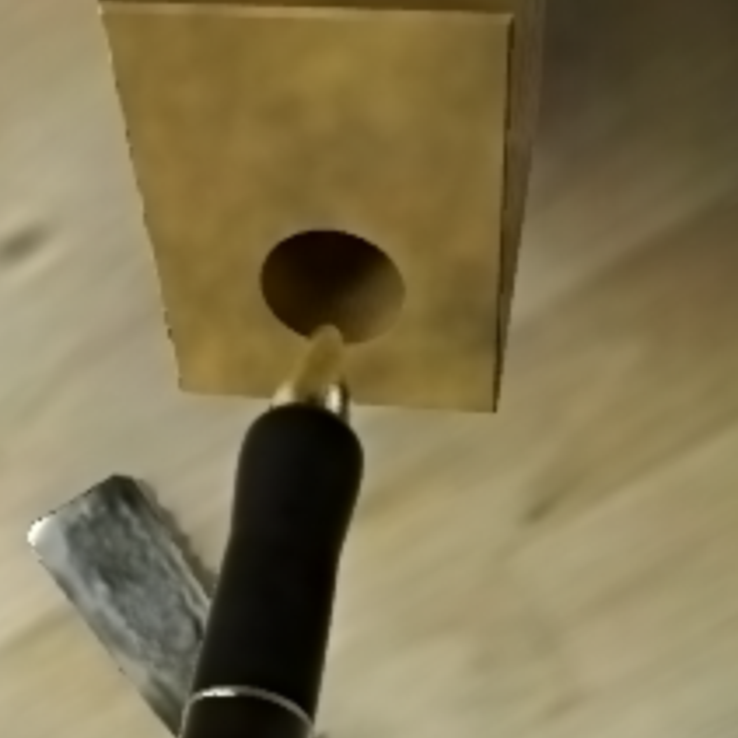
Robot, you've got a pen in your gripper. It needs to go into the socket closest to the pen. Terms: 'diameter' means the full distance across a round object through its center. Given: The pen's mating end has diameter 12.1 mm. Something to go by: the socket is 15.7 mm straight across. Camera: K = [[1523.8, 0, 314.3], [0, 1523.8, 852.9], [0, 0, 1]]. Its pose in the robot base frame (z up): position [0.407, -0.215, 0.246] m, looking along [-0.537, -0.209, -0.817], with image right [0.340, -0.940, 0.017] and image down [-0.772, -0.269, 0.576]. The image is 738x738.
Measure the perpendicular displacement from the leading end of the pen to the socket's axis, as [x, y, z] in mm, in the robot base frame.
[-4.2, -0.4, -2.4]
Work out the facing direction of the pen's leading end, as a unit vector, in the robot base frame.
[0.50, 0.00, -0.86]
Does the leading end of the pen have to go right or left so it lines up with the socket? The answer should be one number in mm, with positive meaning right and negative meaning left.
0
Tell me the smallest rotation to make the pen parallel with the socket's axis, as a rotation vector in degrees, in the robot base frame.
[0, 0, 0]
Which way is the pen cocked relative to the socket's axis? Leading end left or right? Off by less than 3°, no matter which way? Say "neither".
neither
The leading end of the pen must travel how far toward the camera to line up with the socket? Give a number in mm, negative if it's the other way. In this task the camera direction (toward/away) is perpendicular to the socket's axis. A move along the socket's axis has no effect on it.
-5
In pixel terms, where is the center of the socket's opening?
[332, 289]
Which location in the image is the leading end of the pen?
[327, 333]
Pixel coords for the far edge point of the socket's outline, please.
[321, 342]
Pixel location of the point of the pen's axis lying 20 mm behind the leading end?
[296, 487]
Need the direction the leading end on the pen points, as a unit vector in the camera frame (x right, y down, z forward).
[0.15, -0.89, 0.43]
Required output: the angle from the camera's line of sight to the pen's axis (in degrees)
46°
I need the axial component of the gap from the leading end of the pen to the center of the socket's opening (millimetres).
11 mm
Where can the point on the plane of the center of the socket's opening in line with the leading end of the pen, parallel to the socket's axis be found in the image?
[343, 255]
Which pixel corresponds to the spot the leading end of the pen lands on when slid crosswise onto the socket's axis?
[316, 366]
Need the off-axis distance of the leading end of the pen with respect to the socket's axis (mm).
5 mm
